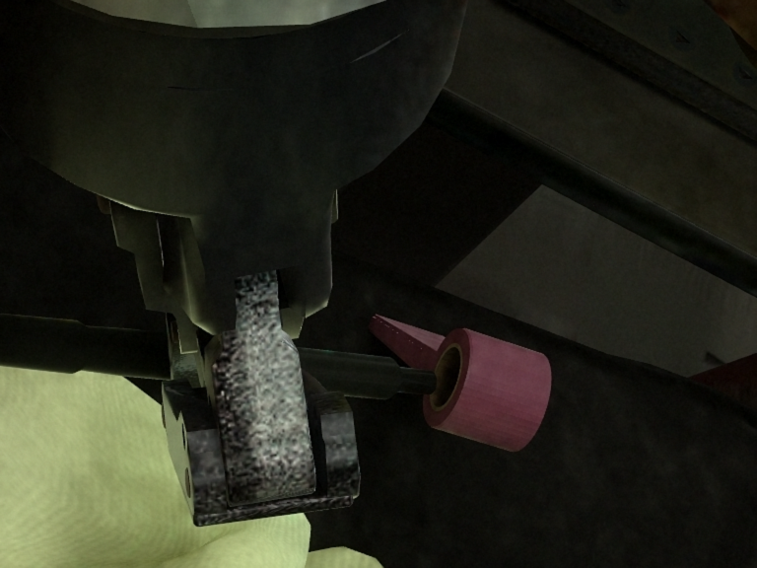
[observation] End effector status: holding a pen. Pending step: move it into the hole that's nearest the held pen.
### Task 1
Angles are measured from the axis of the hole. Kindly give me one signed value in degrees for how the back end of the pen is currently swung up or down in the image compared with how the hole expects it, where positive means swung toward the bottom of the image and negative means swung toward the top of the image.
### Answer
+9°
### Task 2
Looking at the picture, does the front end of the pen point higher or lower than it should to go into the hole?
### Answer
higher
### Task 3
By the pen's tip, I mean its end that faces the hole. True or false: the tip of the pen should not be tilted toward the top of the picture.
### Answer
True
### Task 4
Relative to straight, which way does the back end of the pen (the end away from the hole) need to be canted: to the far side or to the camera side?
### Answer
Far side
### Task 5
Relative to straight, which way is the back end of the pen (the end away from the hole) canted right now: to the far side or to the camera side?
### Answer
Camera side
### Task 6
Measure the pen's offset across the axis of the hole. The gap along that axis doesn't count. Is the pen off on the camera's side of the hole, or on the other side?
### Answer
the other side
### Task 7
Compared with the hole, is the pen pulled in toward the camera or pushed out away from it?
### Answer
Pushed out
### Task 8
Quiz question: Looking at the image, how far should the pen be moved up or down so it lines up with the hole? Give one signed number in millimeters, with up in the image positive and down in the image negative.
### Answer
+2.5 mm
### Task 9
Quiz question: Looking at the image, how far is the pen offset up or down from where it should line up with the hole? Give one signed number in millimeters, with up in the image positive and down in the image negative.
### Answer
-2.5 mm
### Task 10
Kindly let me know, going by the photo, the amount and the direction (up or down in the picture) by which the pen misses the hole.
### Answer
Down, 2.5 mm
